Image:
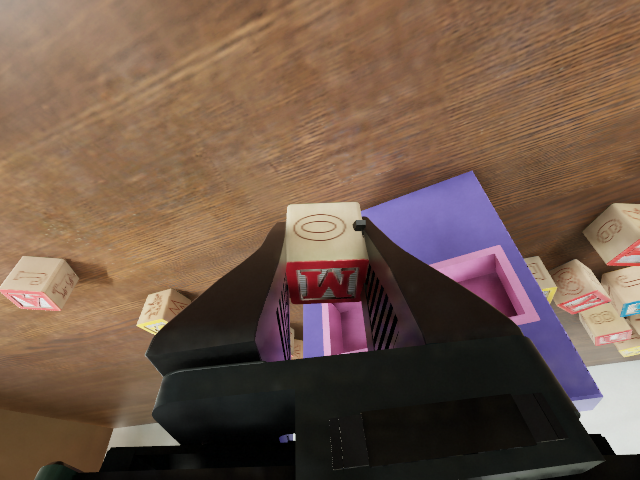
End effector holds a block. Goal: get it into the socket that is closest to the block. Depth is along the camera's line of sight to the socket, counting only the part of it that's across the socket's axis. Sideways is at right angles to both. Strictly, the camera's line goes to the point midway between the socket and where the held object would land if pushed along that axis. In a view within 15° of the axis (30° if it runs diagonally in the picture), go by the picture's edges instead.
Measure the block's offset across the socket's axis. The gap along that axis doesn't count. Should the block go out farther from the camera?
No

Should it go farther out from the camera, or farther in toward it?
Farther in toward the camera, 5.1 mm.

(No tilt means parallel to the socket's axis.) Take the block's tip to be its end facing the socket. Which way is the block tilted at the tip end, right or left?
Left
